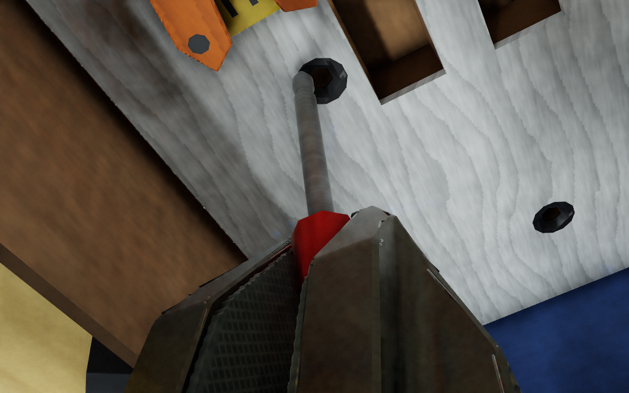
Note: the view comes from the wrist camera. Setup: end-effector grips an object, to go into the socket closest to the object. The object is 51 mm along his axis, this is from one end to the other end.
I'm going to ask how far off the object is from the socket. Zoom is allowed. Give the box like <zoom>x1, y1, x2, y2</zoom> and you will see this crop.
<zoom>180, 10, 370, 200</zoom>
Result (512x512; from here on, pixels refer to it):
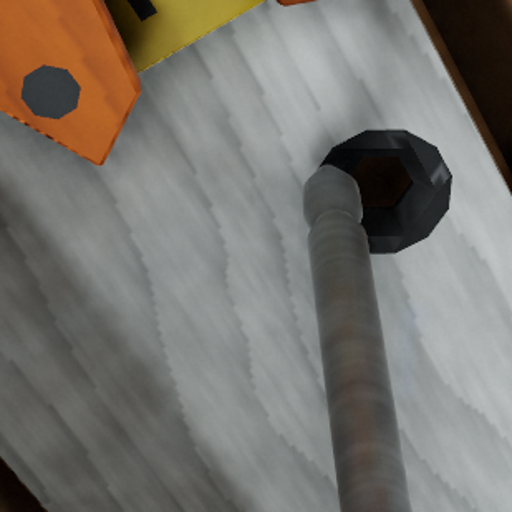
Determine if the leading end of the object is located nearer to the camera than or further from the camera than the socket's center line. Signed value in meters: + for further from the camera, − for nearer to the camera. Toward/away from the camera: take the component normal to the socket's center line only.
-0.0031
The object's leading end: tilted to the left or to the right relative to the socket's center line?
Right
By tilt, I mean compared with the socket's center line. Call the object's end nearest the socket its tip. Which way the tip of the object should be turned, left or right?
It should be turned to the left.
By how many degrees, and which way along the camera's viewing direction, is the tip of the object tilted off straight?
4° toward the camera
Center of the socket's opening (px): (381,193)
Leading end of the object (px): (327,173)
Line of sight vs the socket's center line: 31 degrees
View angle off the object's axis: 34 degrees
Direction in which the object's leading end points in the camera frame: [-0.10, -0.70, 0.71]
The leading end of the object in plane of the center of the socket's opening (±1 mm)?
Yes
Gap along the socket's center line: 0.0008 m
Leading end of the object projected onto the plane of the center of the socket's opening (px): (325,167)
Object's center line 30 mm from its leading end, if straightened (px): (384,434)
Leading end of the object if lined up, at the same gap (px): (383,198)
